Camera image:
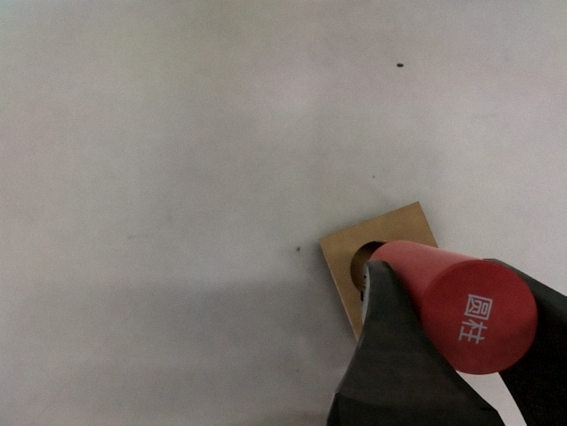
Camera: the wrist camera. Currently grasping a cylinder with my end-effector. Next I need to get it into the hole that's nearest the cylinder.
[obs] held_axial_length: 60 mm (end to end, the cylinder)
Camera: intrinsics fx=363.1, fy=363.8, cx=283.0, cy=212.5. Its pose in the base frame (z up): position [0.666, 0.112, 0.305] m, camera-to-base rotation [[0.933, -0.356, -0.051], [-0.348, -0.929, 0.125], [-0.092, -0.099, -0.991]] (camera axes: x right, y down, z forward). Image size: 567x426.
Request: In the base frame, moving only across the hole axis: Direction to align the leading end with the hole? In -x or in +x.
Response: -x
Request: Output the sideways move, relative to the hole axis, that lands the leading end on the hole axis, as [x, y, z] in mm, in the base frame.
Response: [-2.7, 1.2, 0.0]
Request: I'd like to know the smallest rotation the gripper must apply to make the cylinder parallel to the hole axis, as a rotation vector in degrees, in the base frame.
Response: [-7, -1, 0]
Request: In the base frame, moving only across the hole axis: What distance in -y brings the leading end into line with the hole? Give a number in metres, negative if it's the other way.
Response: -0.0012
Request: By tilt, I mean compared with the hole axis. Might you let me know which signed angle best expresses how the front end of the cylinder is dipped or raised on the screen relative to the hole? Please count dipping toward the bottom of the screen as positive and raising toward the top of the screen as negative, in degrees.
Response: -7°
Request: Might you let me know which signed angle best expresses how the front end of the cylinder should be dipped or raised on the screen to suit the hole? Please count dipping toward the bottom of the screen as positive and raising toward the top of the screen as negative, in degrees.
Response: +7°
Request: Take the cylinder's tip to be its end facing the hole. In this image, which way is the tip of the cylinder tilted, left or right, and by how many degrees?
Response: Left, 4 degrees
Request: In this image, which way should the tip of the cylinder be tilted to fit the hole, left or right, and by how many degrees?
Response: Right, 4 degrees
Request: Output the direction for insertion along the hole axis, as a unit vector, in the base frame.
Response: [0.00, 0.00, -1.00]
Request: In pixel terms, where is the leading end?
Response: (400, 274)
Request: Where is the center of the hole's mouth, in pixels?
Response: (381, 270)
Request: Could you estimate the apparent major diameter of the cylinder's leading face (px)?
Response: 71
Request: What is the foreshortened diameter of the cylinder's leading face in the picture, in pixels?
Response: 69
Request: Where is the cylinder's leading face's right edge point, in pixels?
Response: (436, 274)
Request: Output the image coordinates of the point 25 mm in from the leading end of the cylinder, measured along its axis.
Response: (422, 288)
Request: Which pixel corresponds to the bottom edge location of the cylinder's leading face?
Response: (400, 310)
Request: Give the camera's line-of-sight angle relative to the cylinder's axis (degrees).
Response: 19
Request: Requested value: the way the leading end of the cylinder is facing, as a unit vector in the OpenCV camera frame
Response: [0.03, -0.02, 1.00]
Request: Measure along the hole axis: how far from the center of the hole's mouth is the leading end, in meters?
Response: Unclear when looking along the axis: roughly 0.0240 to 0.0430 m. A side view would settle it.
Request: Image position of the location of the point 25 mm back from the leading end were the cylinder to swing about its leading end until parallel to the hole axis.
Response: (417, 279)
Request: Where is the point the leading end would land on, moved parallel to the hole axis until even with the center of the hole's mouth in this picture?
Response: (387, 270)
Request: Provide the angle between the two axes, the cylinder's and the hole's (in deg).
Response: 8
